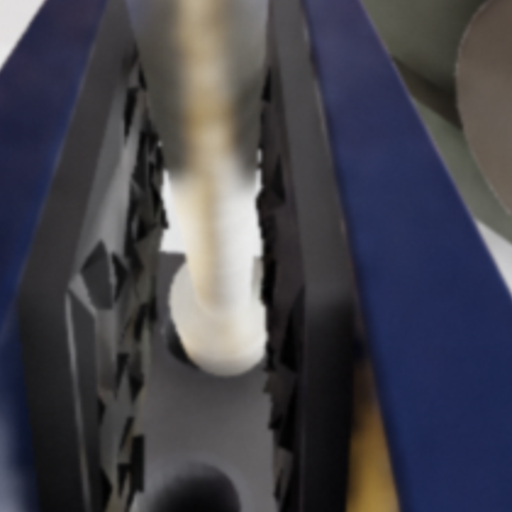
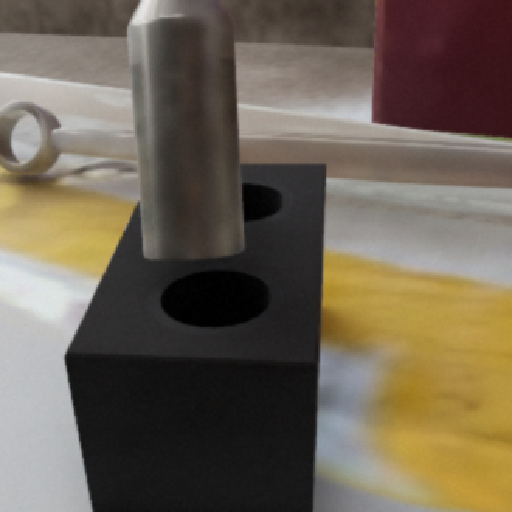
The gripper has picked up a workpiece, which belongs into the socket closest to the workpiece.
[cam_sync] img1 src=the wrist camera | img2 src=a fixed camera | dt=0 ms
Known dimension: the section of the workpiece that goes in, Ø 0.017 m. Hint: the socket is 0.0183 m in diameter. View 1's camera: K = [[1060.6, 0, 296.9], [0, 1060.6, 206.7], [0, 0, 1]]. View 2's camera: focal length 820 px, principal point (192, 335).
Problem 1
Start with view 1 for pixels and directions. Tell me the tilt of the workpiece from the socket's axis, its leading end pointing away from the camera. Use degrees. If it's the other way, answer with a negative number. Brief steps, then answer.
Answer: Leading end at (226, 331)
50 mm back along its center line: (218, 282)
If it were straight, that would be at (213, 163)
The difference has a component of 104.4 px toward the camera
At about 5.57 px/mm, that's 104.4 / 5.57 = 18.7 mm
Its back end leans asin(18.7 / 50) = 22° that way, so its leading end points away from the camera
Final answer: 22
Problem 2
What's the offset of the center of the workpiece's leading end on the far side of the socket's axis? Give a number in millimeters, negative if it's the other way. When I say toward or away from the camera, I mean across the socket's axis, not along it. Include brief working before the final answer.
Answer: View 1: leading end at (226, 331), socket at (209, 327)
View 2: leading end at (194, 254), socket at (215, 297)
Let g be the gap along the axis, d the offset away from view 1's camera, and s the offset to the right in view 1
s ≈ 3.1 mm
In view 1 it looks -1.1 mm out along the axis: 0.5 g + 0.86 d - 0.01 s = -1.1
In view 2 it looks 7.3 mm out along the axis: 0.85 g - 0.52 d - 0.01 s = 7.3
Solving: g = 5.8 mm, d = -4.6 mm
Final answer: -4.6
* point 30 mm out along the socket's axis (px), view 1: (200, 239)
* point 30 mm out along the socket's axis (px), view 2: (206, 121)
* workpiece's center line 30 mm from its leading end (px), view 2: (184, 66)
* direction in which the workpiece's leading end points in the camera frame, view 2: [0.05, 0.98, 0.21]
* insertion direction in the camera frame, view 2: [0.06, 0.83, 0.56]
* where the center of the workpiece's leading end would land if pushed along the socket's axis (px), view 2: (196, 284)
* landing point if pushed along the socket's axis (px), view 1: (227, 346)
